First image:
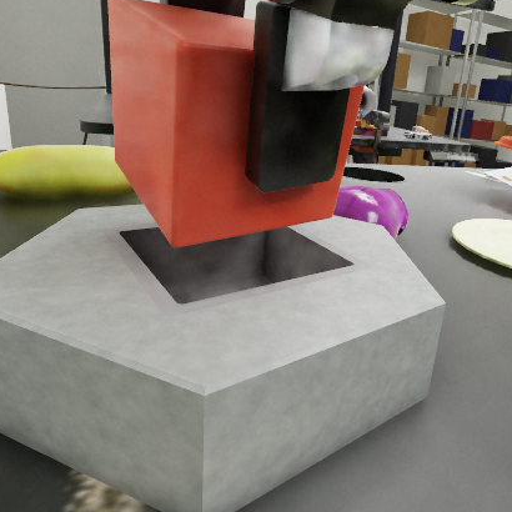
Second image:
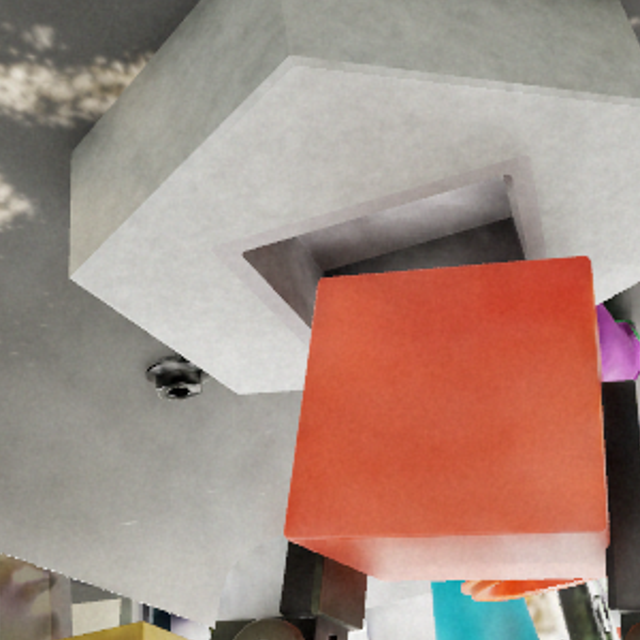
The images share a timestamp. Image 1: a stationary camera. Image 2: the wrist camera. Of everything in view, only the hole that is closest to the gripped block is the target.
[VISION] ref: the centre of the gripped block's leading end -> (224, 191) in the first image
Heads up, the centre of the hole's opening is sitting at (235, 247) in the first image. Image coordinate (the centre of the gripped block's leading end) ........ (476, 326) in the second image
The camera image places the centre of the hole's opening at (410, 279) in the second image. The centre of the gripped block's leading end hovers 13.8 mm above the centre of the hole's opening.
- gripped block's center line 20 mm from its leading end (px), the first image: (231, 125)
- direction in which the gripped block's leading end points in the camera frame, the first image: [-0.23, 0.85, 0.47]
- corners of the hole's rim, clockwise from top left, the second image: (239, 252), (511, 172), (537, 298), (336, 356)
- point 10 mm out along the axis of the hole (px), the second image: (419, 322)
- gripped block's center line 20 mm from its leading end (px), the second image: (474, 424)
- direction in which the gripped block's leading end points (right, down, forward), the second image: [0.01, -0.90, 0.44]
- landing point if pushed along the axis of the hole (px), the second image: (461, 267)
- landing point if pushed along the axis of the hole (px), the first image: (223, 235)
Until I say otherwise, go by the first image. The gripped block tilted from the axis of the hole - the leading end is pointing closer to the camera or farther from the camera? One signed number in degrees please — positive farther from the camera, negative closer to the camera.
14
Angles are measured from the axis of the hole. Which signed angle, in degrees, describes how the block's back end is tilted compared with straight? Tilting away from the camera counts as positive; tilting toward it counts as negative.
-14°
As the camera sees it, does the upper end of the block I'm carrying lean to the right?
Yes
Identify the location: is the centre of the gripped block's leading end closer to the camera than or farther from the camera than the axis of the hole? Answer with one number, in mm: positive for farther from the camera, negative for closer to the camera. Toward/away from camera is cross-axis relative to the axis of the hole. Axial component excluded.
10
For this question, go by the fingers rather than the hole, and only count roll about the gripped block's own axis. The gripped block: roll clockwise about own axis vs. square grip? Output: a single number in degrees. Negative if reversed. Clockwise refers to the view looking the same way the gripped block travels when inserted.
0
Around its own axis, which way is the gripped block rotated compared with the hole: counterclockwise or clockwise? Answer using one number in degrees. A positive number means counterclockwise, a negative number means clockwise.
1
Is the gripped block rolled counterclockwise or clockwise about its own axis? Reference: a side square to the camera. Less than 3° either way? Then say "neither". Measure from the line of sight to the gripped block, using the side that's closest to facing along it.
counterclockwise
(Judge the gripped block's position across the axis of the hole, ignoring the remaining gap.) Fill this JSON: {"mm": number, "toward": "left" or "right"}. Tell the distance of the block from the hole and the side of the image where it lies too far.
{"mm": 3, "toward": "left"}
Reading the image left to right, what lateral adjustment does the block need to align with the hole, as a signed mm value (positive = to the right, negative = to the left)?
+3 mm
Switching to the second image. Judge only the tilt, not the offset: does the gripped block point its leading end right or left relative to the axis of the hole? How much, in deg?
14° right
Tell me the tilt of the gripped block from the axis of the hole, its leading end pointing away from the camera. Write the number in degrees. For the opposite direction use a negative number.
1
